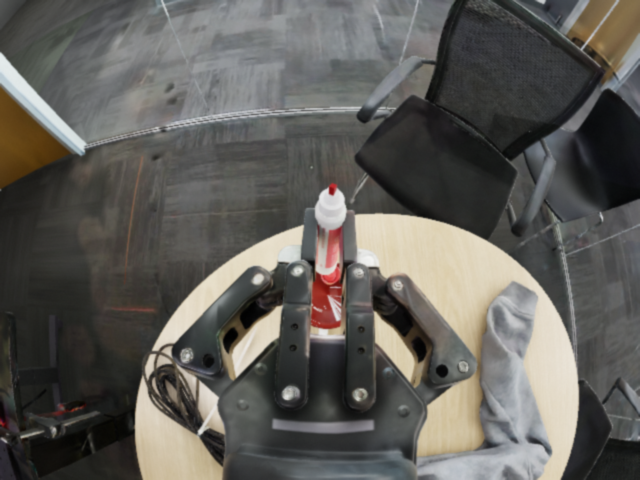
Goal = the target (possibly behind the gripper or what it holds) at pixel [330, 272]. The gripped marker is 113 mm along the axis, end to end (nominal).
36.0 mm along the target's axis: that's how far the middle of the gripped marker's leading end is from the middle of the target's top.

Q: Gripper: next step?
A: Swing the gripped marker's tail end 7° down in the image, pivoting on its bottom. Shift the gripped marker 6.2 mm right. Then push it straight on.
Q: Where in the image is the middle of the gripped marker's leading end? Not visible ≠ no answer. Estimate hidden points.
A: [325, 264]
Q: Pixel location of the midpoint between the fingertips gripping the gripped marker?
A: [329, 219]
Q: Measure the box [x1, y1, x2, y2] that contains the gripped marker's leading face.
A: [313, 254, 336, 275]
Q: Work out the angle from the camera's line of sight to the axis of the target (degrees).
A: 11°
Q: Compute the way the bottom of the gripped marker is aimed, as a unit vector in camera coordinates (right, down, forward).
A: [-0.02, 0.41, 0.91]
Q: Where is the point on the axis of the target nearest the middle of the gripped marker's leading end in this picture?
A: [332, 264]
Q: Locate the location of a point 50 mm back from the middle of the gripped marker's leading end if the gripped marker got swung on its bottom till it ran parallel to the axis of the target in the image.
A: [327, 248]
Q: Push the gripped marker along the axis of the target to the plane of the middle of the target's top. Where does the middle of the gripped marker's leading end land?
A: [324, 272]
